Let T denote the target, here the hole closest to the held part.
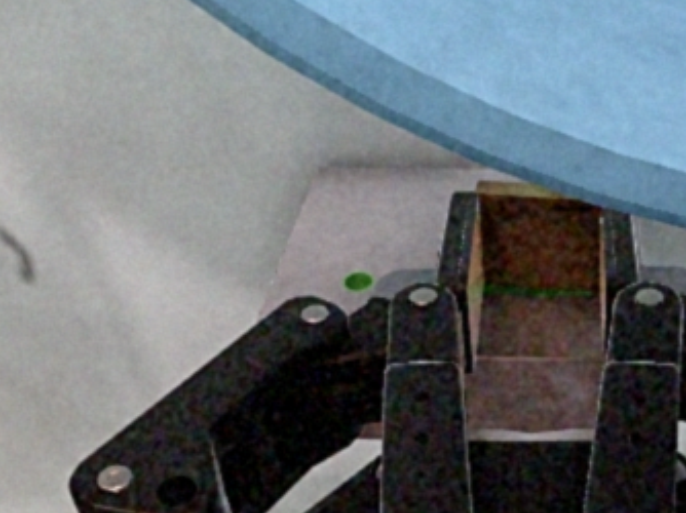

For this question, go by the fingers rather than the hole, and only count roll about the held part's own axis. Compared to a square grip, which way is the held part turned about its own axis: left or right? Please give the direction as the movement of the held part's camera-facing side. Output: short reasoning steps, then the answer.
Across its leading end, its midline runs from [481, 277] to [605, 285]
Square in the fingers, that would run from [480, 281] to [605, 281]
So it's rolled about 7° left
Final answer: Left
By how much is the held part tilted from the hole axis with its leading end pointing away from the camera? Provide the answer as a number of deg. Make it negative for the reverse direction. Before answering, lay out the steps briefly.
If it were straight, the held part would be seen about 50° from end-on
It's seen about 54° from end-on
Its tail end leans 54 - 50 = 4° farther from the camera, so its leading end points closer to the camera
Final answer: -4
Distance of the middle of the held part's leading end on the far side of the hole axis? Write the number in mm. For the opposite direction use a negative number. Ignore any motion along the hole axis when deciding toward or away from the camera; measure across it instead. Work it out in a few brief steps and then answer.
Leading end at [542, 281], hole at [544, 285]
Gap along the axis ≈ 1.1 mm
Pushed straight in, it lands at [542, 285]
Its miss has a component of 0.0 px closer to the camera
Scale that way ≈ 2.84 px/mm
Offset = 0.0 / 2.84 = 0.0 mm
Final answer: 0.0
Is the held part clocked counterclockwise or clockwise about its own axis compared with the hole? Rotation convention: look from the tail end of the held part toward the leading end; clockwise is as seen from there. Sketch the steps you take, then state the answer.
Across its leading end, its midline runs from [481, 277] to [605, 285]
Matched to the hole, that would run from [480, 280] to [605, 282]
So it's rolled about 6° clockwise
Final answer: Clockwise
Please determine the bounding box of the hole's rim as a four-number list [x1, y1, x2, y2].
[479, 276, 609, 294]
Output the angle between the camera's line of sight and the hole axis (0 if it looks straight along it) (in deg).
50
